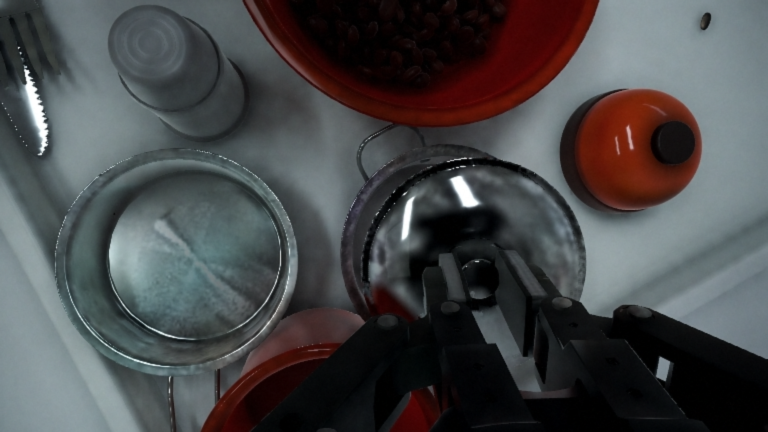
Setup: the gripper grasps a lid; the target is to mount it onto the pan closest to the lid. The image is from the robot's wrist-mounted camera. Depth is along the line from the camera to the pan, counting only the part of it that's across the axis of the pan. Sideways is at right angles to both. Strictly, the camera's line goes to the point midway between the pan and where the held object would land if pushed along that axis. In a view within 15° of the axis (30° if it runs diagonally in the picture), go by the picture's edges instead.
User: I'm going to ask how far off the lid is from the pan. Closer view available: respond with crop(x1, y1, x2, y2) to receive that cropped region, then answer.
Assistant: crop(220, 32, 620, 432)
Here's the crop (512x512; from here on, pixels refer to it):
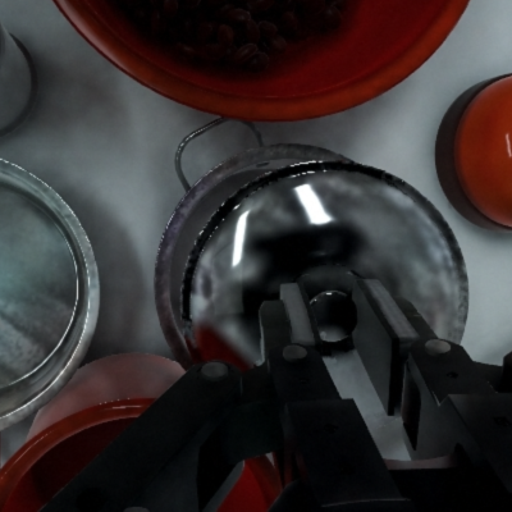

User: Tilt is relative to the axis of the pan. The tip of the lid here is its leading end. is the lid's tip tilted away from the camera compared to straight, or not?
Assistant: yes

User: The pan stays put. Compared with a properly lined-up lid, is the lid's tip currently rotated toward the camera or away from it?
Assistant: The tip is rotated 6° away from the camera.

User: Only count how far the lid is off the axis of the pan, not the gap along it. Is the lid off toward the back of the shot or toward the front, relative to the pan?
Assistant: Toward the back

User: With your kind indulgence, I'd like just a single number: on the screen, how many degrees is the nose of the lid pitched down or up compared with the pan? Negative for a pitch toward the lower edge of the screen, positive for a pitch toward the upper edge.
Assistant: +10°

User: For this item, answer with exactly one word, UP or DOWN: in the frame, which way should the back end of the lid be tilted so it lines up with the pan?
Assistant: UP

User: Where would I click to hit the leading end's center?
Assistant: (323, 304)

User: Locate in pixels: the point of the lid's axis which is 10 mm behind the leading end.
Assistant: (330, 313)

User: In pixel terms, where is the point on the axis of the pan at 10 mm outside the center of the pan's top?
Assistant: (301, 284)

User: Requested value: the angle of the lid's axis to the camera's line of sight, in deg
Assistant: 20°

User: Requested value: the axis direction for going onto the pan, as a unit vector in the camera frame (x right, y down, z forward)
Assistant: [-0.17, -0.02, 0.99]

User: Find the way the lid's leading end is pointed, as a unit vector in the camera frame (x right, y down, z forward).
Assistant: [0.00, -0.15, 0.99]

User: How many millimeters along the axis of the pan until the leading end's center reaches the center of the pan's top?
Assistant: 25 mm

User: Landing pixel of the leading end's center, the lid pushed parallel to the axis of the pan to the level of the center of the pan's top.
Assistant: (298, 294)
